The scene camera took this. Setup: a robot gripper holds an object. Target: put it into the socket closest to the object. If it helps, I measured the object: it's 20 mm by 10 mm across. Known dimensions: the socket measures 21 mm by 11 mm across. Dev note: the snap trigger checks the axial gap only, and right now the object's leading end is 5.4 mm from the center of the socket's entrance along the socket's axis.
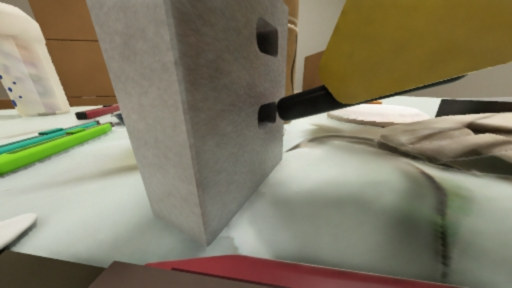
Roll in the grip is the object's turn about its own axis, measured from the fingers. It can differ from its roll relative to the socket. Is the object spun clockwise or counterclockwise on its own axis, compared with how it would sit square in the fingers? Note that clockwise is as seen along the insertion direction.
Counterclockwise
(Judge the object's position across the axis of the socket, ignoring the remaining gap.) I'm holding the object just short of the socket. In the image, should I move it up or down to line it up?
down
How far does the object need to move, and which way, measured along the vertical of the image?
2.9 mm toward the bottom
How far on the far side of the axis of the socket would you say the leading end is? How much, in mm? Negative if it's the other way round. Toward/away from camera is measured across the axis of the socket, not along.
2.2
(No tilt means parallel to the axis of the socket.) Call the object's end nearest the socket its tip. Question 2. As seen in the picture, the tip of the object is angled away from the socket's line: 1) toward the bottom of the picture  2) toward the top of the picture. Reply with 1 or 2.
1
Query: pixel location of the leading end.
(281, 109)
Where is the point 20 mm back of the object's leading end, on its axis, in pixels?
(329, 96)
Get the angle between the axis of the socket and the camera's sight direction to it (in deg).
66°
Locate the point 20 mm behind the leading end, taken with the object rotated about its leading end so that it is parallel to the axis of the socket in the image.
(329, 112)
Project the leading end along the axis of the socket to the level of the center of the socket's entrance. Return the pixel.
(270, 109)
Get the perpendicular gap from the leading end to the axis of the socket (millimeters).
3.7 mm
